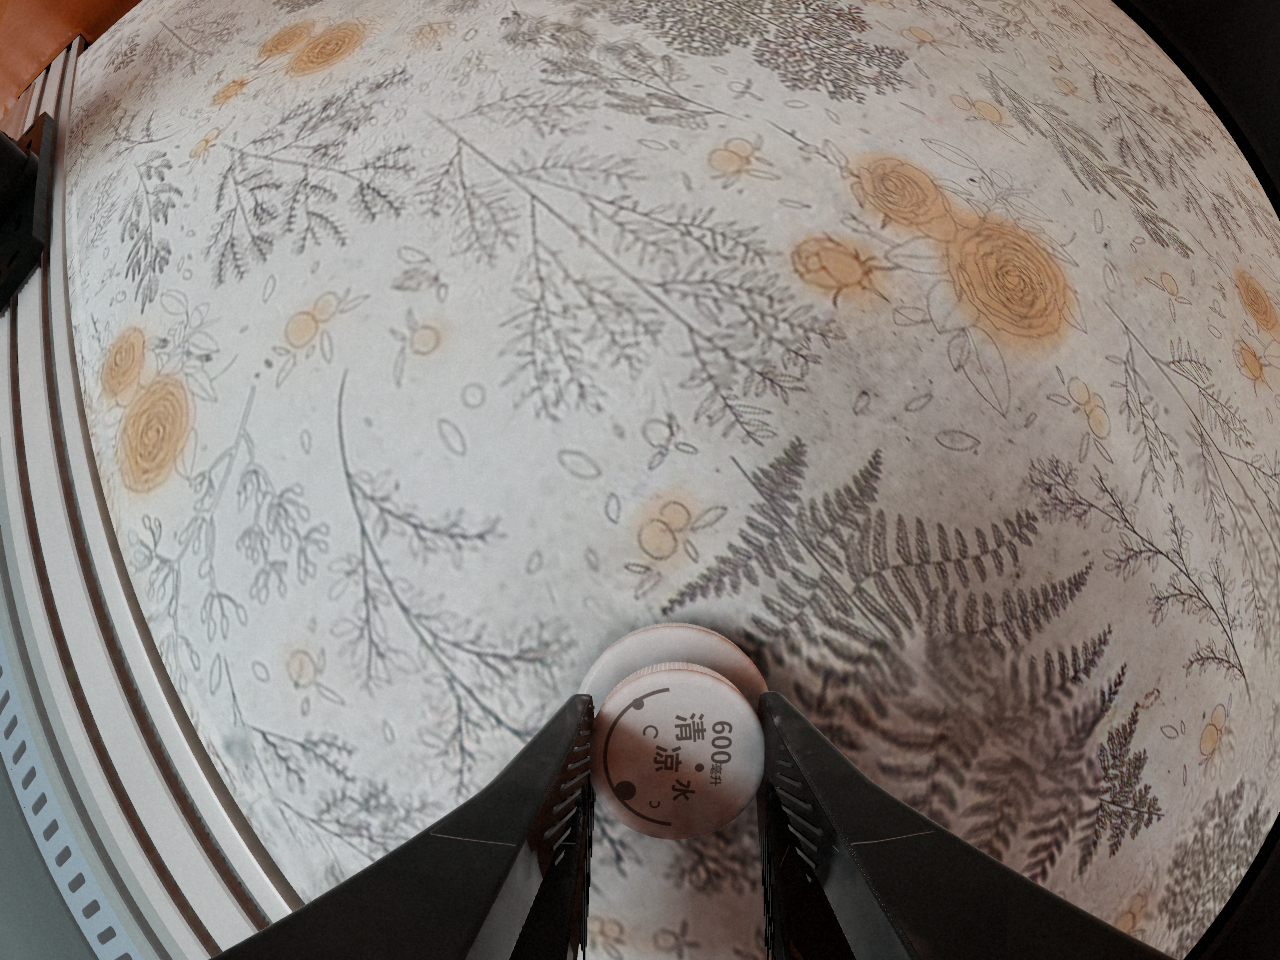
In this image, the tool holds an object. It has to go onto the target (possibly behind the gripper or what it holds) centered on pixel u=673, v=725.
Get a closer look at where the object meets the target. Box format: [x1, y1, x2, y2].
[500, 570, 860, 930]
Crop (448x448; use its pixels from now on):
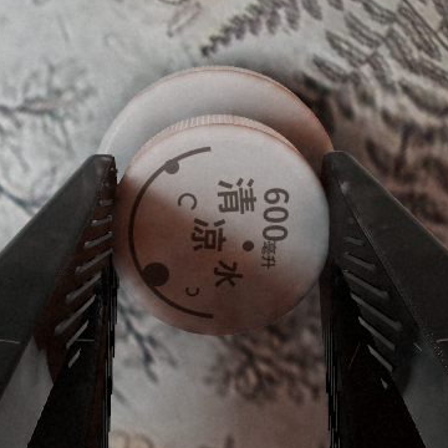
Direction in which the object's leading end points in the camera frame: [0.04, 0.26, 0.96]
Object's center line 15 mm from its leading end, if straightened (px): (218, 237)
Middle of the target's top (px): (215, 194)
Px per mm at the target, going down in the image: 6.4

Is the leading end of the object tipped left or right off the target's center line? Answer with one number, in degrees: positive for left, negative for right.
1

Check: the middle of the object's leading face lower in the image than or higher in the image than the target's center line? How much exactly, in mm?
Lower, 2 mm

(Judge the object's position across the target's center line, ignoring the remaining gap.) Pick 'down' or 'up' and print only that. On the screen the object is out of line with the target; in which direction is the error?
down
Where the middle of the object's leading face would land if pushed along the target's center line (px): (217, 205)
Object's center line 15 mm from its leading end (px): (220, 233)

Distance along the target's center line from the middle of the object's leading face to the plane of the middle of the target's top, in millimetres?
Hard to tell when looking along the axis: about 0 to 8 mm. A look from the side would settle it.
